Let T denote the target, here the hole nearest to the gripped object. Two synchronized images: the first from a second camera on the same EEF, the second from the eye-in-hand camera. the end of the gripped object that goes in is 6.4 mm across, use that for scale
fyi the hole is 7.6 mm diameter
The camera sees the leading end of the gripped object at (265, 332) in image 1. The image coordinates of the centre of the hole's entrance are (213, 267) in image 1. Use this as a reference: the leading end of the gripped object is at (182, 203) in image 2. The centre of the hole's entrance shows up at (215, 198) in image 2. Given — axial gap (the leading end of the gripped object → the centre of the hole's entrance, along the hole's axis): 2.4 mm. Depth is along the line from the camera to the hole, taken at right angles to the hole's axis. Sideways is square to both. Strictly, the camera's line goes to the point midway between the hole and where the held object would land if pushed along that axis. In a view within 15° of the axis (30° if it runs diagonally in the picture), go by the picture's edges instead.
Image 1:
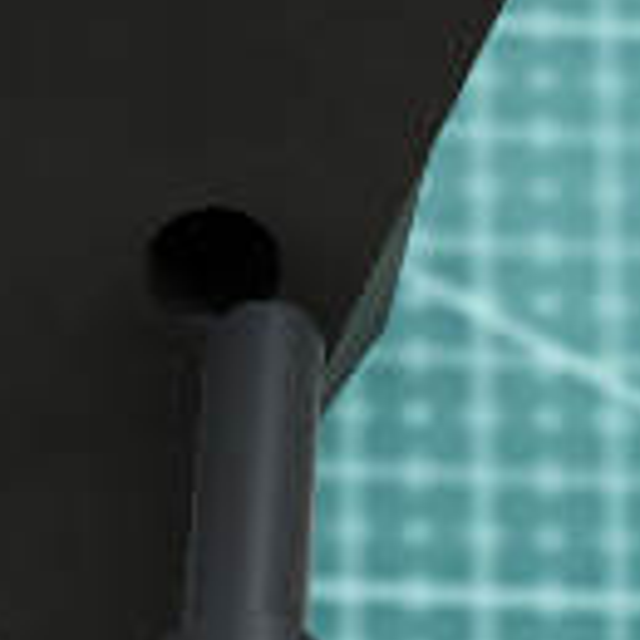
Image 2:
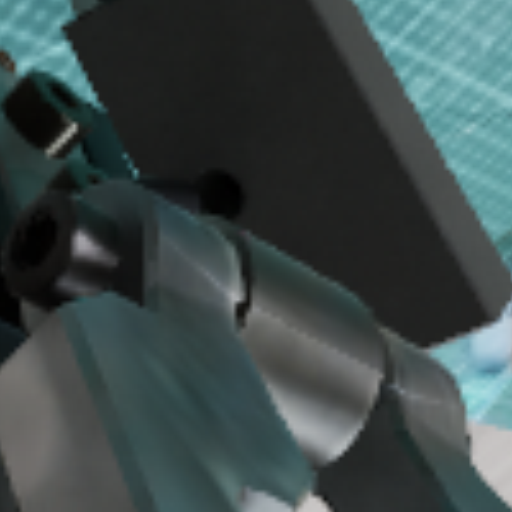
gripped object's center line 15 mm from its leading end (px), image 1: (251, 544)
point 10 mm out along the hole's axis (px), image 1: (216, 373)
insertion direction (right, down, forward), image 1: [-0.02, -0.69, 0.73]
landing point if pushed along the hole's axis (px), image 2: (187, 199)
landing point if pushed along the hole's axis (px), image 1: (264, 307)

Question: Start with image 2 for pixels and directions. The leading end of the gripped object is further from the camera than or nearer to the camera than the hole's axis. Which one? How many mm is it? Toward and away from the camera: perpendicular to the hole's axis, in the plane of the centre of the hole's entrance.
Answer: 4 mm further

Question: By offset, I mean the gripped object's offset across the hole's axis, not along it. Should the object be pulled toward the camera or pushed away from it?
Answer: pulled

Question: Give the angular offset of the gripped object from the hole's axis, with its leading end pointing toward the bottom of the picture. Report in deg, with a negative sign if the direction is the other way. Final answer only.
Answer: 13.4

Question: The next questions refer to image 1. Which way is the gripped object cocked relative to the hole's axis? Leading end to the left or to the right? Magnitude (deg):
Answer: 4.6° right
